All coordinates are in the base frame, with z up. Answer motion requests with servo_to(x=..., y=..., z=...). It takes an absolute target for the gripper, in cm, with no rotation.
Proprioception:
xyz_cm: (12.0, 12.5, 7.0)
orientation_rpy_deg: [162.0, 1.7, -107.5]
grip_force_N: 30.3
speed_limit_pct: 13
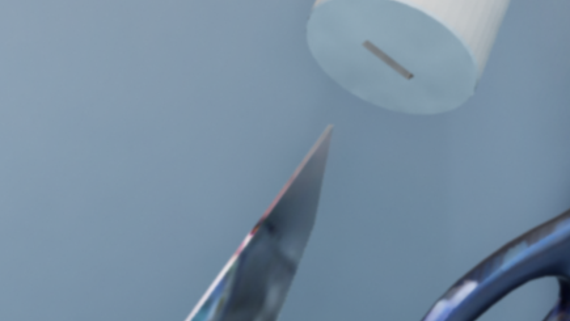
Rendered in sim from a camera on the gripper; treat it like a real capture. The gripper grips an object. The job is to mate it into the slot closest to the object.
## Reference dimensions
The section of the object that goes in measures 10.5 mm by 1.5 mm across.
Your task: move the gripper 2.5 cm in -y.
servo_to(x=12.0, y=10.0, z=7.0)
